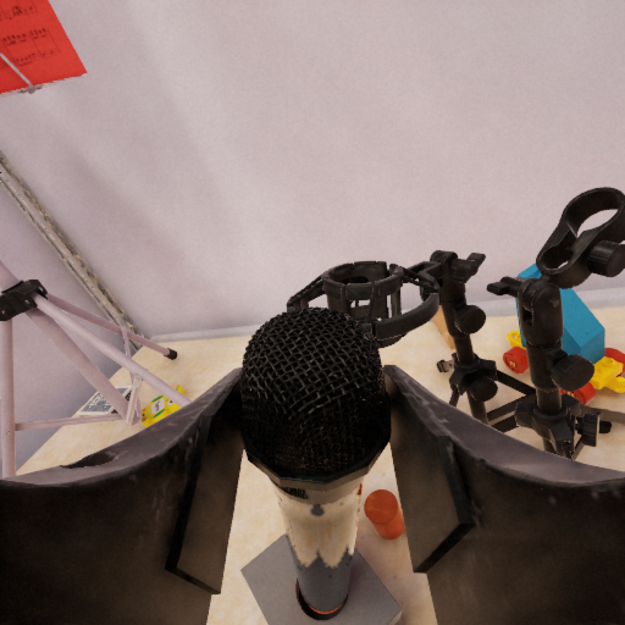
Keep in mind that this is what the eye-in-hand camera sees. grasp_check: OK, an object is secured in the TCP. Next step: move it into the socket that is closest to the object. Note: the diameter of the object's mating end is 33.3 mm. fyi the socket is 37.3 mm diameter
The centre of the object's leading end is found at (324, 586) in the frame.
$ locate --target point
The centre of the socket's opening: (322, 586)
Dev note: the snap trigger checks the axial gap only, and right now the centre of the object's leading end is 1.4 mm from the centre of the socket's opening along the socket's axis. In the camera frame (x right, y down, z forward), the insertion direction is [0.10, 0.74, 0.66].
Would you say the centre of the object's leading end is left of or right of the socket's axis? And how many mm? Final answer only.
right, 1.7 mm
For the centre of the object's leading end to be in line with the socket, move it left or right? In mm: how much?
left, 1.7 mm
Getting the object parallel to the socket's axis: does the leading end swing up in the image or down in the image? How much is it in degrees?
up, 1°
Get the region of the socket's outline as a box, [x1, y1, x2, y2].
[295, 556, 348, 620]
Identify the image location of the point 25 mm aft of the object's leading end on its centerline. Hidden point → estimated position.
(323, 575)
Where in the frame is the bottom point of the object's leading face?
(324, 614)
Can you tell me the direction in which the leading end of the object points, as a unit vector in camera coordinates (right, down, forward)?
[0.04, 0.75, 0.66]
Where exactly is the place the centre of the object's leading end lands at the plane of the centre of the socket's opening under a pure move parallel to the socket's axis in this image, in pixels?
(324, 586)
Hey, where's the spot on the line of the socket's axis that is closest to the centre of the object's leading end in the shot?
(321, 586)
